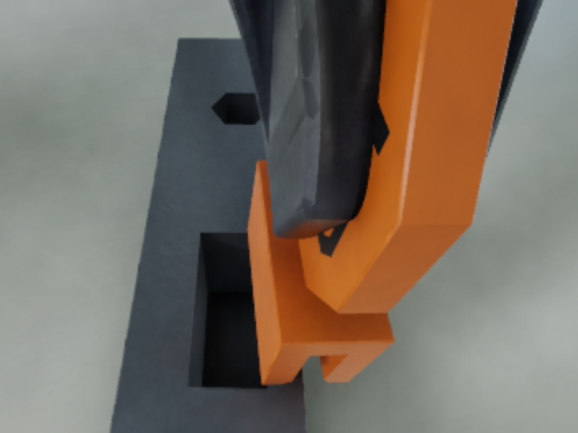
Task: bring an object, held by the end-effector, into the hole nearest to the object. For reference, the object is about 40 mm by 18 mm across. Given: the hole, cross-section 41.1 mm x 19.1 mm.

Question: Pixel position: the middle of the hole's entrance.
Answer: (235, 301)

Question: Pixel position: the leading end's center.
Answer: (292, 298)

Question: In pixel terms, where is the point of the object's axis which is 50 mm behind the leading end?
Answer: (391, 59)

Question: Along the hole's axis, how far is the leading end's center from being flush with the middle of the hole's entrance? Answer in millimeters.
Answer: 2 mm

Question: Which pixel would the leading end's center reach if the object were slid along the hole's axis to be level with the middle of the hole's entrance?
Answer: (291, 302)

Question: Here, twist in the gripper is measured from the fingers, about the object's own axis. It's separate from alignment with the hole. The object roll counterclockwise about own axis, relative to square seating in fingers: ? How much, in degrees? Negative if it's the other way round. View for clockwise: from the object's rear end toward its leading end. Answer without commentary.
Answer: 3

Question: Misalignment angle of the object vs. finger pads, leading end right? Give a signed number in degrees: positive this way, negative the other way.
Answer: 0

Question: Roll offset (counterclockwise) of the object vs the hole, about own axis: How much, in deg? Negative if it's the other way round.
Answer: 4

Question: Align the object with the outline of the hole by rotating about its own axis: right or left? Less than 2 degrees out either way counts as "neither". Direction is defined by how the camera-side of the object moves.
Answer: Left

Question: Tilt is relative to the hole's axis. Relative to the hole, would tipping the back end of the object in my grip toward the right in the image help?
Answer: No

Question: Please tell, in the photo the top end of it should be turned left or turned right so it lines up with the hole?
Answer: left

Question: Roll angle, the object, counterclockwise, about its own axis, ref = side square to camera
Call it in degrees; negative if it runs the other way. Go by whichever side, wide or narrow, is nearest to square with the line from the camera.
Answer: 26
